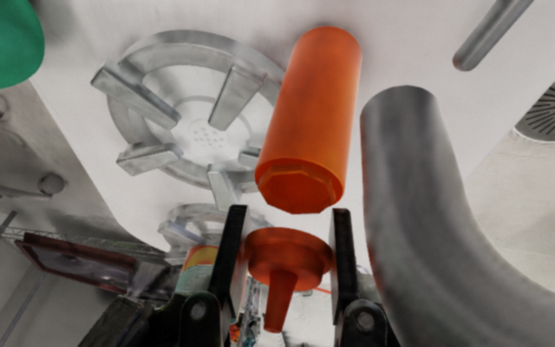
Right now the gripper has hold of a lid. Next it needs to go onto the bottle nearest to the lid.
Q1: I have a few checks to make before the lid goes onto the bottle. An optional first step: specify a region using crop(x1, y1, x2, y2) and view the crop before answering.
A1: crop(170, 67, 450, 347)
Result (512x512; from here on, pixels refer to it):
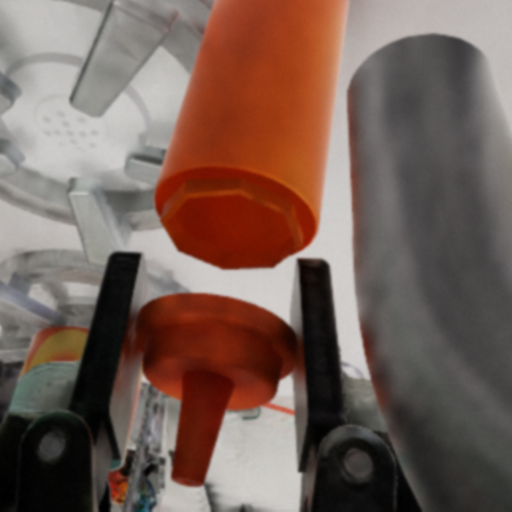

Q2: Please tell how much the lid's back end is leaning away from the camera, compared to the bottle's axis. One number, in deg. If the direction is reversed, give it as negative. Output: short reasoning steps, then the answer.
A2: If it were straight, the lid would be seen about 65° from end-on
It's seen about 64° from end-on
Its back end leans 65 - 64 = 1° closer to the camera, so its leading end points farther from the camera
Answer: -1

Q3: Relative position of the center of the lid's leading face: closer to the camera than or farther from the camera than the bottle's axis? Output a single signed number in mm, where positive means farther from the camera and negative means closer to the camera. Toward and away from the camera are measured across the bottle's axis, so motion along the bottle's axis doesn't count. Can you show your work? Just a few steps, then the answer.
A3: Leading end at (216, 331), bottle at (230, 233)
Gap along the axis ≈ 13.4 mm
Pushed straight on, it lands at (224, 278)
Its miss has a component of 44.7 px farther from the camera
Scale that way ≈ 2.46 px/mm
Offset = 44.7 / 2.46 = 18.2 mm
Answer: 18.2

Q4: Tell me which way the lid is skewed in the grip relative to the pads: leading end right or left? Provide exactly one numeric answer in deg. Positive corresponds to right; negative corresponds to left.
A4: 4
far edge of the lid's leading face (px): (211, 364)
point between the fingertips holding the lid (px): (217, 278)
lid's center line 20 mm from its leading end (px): (204, 424)
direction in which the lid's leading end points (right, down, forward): [0.15, -0.77, 0.62]
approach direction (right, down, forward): [0.16, -0.78, 0.61]
